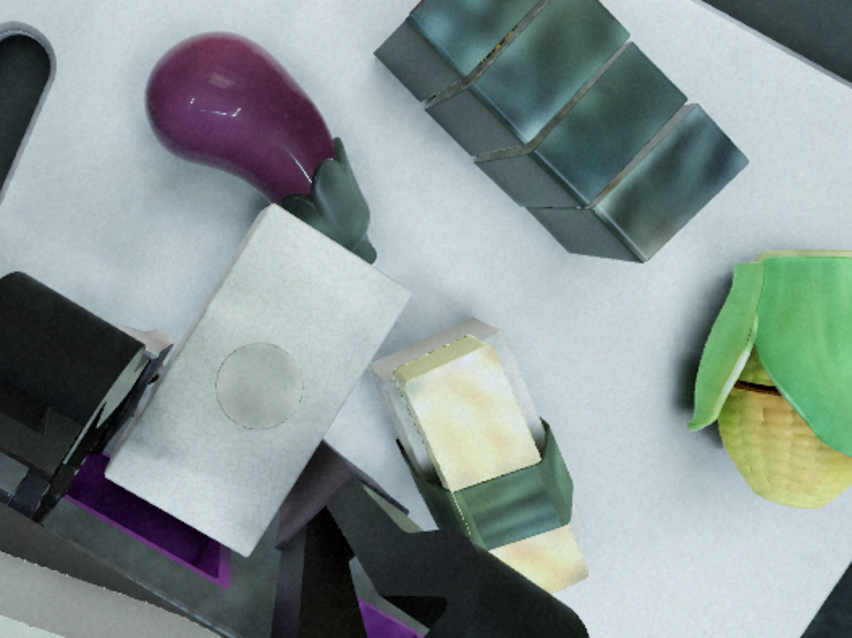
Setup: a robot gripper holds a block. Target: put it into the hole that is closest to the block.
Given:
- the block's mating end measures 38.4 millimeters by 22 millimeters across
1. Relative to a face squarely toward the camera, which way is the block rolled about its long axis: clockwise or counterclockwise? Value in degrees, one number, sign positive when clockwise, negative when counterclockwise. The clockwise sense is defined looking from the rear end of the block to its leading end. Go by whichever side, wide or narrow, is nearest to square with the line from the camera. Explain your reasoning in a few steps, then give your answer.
Across its leading end, its midline runs from [108, 460] to [244, 538]
Square to the camera, that would run from [112, 456] to [244, 544]
So it's rolled about 11° counterclockwise
Answer: -11
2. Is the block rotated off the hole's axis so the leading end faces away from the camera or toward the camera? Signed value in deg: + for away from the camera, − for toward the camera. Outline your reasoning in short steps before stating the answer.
If it were straight, the block would be seen about 64° from end-on
It's seen about 70° from end-on
Its rear end leans 70 - 64 = 6° away from the camera, so its leading end points toward the camera
Answer: -6
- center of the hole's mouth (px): [146, 507]
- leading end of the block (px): [177, 499]
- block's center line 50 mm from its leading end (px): [286, 324]
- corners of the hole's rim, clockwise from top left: [84, 443], [220, 521], [218, 580], [56, 488]
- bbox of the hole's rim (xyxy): [56, 443, 220, 580]
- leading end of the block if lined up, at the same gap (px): [158, 488]
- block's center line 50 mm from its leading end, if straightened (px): [288, 328]
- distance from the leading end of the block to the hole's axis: 5.3 mm
